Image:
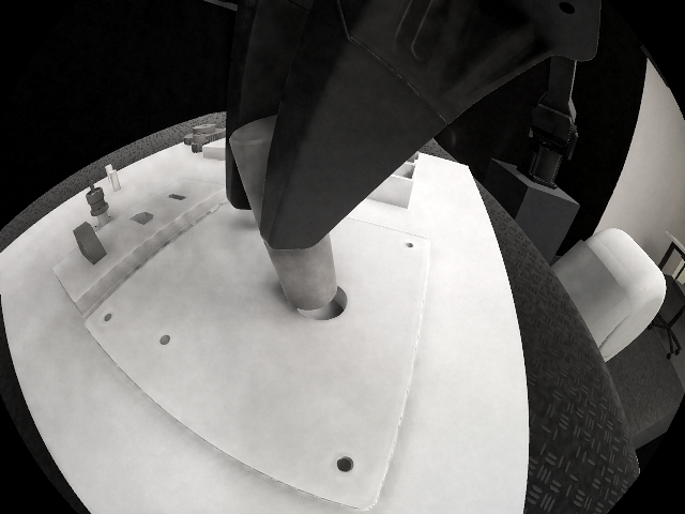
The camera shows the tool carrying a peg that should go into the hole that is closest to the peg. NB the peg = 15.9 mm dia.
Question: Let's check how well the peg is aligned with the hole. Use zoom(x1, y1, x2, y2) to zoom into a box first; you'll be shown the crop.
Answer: zoom(240, 220, 400, 380)
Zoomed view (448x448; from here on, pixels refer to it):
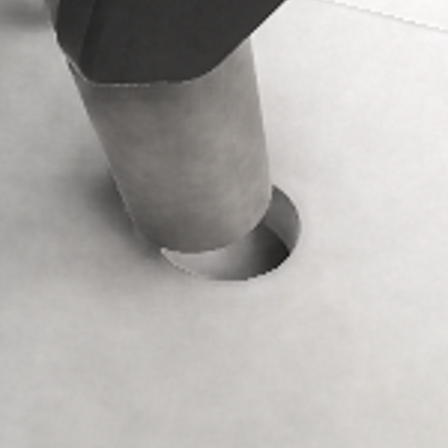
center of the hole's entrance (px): [226, 221]
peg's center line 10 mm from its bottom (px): [183, 133]
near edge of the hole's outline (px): [226, 280]
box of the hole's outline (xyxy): [153, 170, 299, 280]
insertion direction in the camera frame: [-0.09, 0.78, 0.62]
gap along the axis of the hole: 6.6 mm
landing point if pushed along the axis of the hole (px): [199, 232]
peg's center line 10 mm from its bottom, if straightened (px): [200, 122]
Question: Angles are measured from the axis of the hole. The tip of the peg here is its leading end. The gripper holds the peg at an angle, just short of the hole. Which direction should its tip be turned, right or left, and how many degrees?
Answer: Left, 9.5 degrees
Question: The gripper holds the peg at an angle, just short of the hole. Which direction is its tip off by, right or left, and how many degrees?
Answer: Right, 9.5 degrees
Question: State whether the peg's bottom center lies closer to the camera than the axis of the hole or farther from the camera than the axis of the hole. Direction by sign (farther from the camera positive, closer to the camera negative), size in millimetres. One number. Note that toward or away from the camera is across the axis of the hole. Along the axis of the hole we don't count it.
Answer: -1.8
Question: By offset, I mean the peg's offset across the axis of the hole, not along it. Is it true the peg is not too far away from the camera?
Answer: Yes
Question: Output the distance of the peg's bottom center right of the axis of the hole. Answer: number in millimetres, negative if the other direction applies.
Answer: -3.1
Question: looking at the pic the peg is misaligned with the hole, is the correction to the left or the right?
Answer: to the right
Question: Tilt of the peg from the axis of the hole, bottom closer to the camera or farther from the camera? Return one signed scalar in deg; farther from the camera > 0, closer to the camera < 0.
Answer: +8.0
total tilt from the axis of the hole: 12.4°
